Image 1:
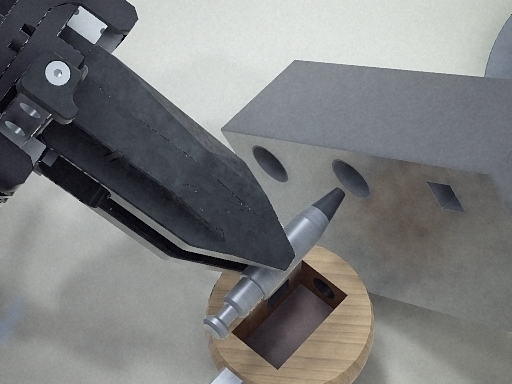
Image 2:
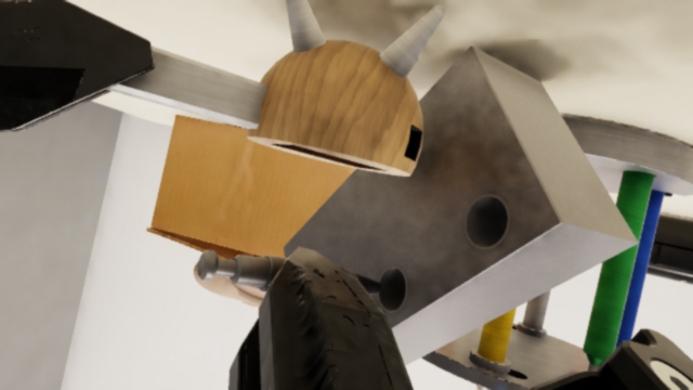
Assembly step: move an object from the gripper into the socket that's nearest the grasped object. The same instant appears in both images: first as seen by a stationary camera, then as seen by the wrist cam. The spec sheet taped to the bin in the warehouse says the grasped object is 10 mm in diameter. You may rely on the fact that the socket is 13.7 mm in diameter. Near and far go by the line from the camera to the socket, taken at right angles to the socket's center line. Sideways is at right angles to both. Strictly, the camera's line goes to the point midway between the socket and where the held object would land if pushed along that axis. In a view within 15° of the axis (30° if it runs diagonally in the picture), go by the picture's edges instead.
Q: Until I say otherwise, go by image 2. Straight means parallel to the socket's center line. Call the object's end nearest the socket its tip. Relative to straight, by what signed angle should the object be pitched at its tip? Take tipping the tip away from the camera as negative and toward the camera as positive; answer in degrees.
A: -2°
